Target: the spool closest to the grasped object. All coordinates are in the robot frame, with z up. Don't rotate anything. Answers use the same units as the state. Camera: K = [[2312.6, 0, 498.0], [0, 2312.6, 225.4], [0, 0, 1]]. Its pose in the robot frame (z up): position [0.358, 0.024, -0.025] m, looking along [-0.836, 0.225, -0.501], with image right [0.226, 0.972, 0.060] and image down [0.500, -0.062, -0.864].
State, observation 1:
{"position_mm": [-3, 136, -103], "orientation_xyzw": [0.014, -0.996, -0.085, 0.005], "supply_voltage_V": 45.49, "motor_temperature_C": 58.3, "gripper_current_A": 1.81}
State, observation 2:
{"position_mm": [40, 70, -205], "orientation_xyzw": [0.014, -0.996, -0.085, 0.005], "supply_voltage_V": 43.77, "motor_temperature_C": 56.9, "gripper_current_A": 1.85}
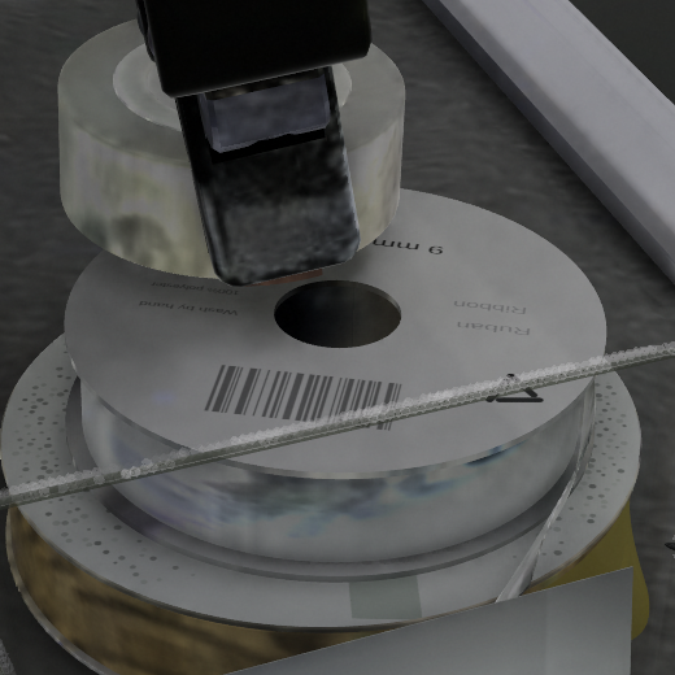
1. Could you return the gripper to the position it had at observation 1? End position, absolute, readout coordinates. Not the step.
[-3, 136, -103]
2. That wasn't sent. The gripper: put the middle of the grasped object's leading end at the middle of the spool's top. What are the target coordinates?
[62, 83, -214]
